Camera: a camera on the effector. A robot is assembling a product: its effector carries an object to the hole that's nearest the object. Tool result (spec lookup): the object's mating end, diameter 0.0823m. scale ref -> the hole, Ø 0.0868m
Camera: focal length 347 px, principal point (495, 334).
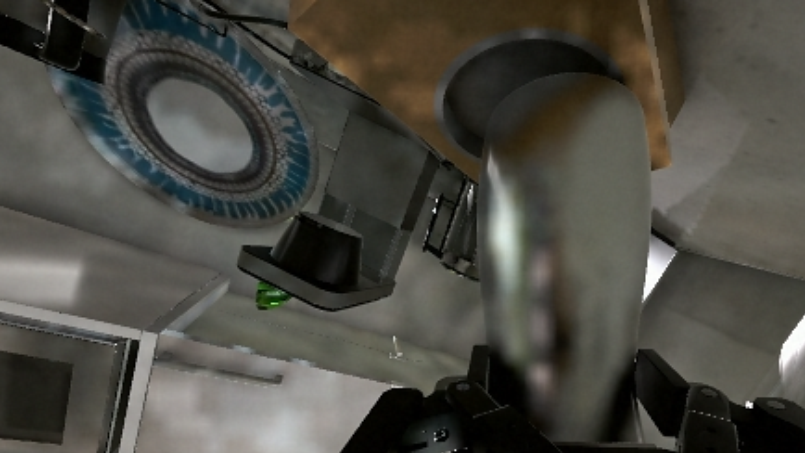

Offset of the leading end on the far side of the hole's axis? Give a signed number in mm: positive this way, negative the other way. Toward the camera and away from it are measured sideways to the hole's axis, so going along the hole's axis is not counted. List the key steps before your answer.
Leading end at (561, 132), hole at (527, 118)
Gap along the axis ≈ 4.4 mm
Pushed straight in, it lands at (561, 124)
Its miss has a component of 8.4 px further from the camera
Scale that way ≈ 1.36 px/mm
Offset = 8.4 / 1.36 = 6.2 mm
So: 6.2
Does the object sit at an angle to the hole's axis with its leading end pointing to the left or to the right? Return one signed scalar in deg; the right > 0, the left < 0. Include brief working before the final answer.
Leading end at (561, 132)
50 mm back along its center line: (560, 224)
If it were straight, that would be at (562, 223)
The difference has a component of 1.8 px to the left
At about 1.99 px/mm, that's 1.8 / 1.99 = 0.9 mm
Its rear end leans asin(0.9 / 50) = 1° that way, so its leading end points to the right
So: 1
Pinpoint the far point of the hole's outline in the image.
(530, 167)
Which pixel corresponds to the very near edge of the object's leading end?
(566, 69)
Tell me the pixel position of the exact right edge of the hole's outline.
(614, 111)
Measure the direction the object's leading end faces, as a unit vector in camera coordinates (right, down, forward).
[0.04, -0.99, 0.09]
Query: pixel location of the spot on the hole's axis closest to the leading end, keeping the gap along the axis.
(527, 126)
